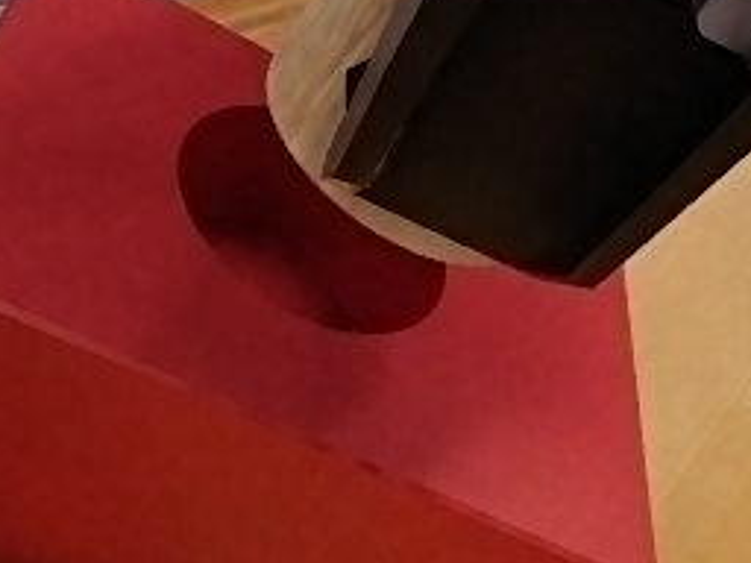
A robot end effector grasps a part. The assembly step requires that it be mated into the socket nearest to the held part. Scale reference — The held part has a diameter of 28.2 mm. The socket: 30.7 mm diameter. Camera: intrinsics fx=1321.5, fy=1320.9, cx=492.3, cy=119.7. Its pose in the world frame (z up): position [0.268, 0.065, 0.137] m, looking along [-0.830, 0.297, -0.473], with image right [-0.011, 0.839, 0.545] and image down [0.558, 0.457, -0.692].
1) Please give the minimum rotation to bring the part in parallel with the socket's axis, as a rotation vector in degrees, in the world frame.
[1, 0, 0]

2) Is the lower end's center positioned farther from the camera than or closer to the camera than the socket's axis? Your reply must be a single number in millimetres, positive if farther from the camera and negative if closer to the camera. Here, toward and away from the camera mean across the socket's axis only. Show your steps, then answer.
Lower end at (404, 147), socket at (317, 213)
Gap along the axis ≈ 18.0 mm
Pushed straight in, it lands at (308, 275)
Its miss has a component of 55.8 px closer to the camera
Scale that way ≈ 6.16 px/mm
Offset = 55.8 / 6.16 = 9.1 mm
Final answer: -9.1

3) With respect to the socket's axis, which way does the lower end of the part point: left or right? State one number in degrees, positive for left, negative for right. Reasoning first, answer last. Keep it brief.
Lower end at (404, 147)
10 mm back along its center line: (465, 68)
If it were straight, that would be at (463, 68)
The difference has a component of 1.0 px right
At about 11.62 px/mm, that's 1.0 / 11.62 = 0.1 mm
Its top leans asin(0.1 / 10) = 1° that way, so its lower end points left
Final answer: 1

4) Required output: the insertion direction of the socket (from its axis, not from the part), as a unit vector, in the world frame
[0.00, 0.00, -1.00]

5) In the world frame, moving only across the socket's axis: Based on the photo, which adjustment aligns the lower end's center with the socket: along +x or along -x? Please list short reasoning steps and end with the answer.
Move right ≈ -2.9 mm, along [0.28, 0.96, 0.00]
Move farther from the camera ≈ 9.1 mm, along [-0.96, 0.28, 0.00]
x: -2.9 × 0.28 + 9.1 × -0.96 = -9.5 mm
Final answer: -x

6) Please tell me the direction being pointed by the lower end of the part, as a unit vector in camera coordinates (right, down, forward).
[-0.55, 0.69, 0.46]

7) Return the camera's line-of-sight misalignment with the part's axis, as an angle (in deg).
59
